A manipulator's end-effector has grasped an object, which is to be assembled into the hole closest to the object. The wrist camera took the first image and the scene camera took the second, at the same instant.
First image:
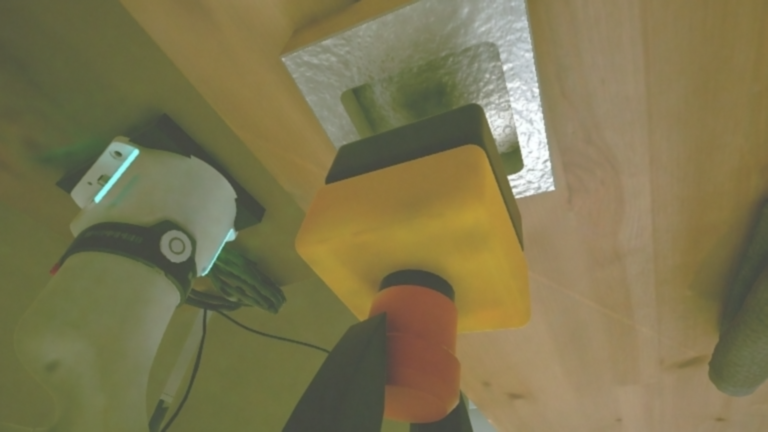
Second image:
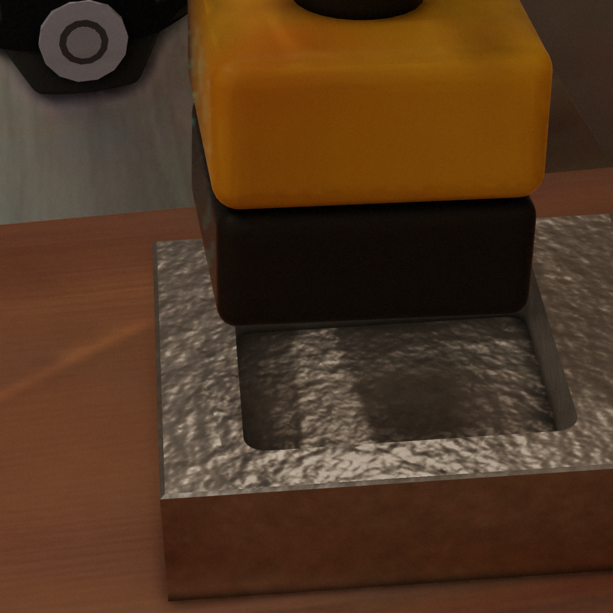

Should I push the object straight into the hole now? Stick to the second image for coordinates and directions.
No. Tilt the object's rear end 3 deg left and 5 deg towards the camera, pivoting on its leading end. Turn it 4 deg clockwise, as seen from its rear end. Shift the object 10 mm right and 4 mm towards the camera. Then push it straight in.
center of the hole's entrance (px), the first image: (436, 134)
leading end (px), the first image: (432, 181)
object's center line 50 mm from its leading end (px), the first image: (419, 258)
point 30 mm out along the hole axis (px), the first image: (436, 172)
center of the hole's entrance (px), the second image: (395, 344)
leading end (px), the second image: (351, 252)
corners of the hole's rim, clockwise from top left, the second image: (229, 269), (527, 250), (582, 429), (244, 452)
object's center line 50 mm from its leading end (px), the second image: (361, 59)
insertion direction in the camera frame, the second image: [0.02, 0.83, 0.56]
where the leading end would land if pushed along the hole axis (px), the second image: (353, 335)
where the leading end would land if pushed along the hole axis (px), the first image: (432, 152)

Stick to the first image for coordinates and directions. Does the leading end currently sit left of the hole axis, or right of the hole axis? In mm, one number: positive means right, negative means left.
-2

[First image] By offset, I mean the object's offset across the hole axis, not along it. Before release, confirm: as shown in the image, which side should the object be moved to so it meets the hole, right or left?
Right

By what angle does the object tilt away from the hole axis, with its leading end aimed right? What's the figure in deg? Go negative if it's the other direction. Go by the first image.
6

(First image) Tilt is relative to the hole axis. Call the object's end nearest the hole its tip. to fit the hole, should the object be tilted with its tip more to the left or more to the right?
left

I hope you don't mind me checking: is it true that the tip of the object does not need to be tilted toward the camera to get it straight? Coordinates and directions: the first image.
No

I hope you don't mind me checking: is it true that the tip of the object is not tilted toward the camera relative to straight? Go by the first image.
Yes
